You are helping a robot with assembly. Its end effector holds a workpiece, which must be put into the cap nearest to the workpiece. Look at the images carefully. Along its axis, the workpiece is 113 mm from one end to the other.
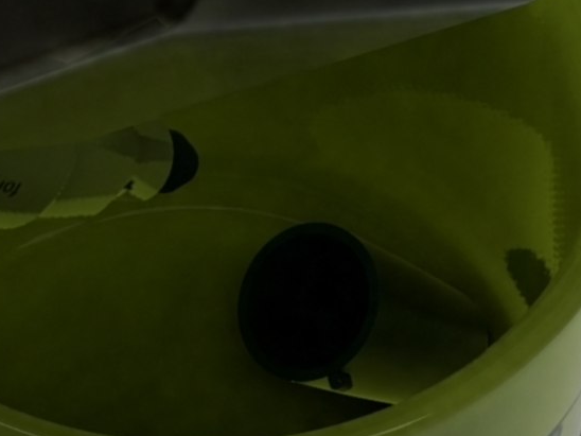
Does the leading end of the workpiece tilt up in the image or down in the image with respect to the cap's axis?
Up
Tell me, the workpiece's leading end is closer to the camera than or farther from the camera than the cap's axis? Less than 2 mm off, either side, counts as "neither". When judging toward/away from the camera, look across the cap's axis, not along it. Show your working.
Leading end at (188, 164), cap at (307, 301)
Gap along the axis ≈ 35.7 mm
Pushed straight in, it lands at (358, 235)
Its miss has a component of 23.2 px closer to the camera
Scale that way ≈ 7.84 px/mm
Offset = 23.2 / 7.84 = 3.0 mm
Answer: Closer
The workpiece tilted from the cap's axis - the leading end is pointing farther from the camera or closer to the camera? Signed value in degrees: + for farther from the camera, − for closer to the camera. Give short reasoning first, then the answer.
Leading end at (188, 164)
10 mm back along its center line: (120, 154)
If it were straight, that would be at (135, 142)
The difference has a component of 10.1 px farther from the camera
At about 8.49 px/mm, that's 10.1 / 8.49 = 1.2 mm
Its rear end leans asin(1.2 / 10) = 7° that way, so its leading end points closer to the camera
Answer: -7
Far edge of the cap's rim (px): (253, 279)
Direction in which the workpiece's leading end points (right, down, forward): [0.56, 0.13, 0.82]
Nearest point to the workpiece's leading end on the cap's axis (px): (132, 236)
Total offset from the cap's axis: 9.2 mm
